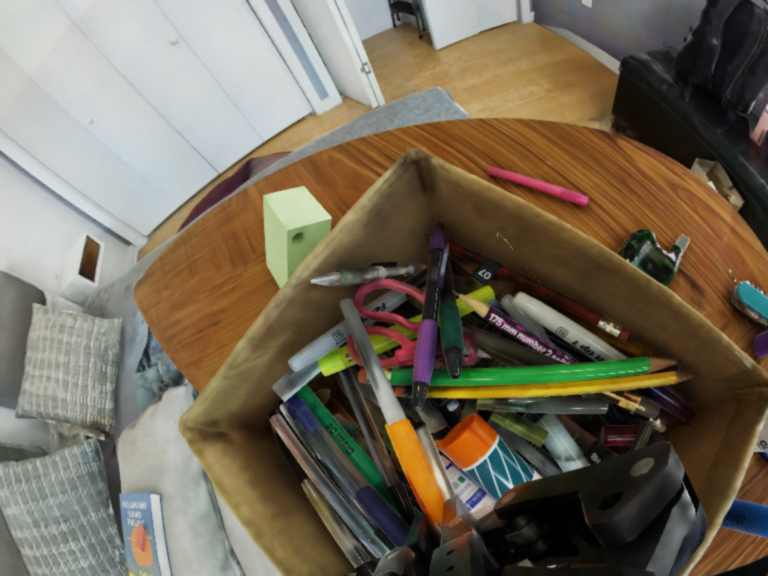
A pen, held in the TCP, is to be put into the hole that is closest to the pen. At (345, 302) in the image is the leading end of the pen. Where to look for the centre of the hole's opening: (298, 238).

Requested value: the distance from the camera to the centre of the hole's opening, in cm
23.7 cm

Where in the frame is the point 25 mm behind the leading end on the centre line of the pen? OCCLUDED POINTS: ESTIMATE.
(360, 338)

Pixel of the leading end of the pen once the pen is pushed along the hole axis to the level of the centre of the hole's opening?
(297, 235)

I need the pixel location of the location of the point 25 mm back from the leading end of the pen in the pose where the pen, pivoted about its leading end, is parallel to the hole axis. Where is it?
(370, 334)

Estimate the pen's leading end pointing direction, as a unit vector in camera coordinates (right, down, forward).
[-0.37, -0.74, 0.56]

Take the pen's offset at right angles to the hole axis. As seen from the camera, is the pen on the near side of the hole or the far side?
near

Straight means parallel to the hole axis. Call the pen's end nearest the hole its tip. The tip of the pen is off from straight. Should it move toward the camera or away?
toward

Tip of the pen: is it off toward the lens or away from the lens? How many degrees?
Away from the lens, 5°

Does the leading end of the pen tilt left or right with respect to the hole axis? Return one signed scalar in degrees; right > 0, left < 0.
12

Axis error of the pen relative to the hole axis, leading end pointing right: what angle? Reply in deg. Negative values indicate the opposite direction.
12

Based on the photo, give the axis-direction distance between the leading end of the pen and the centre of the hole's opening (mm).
65.7
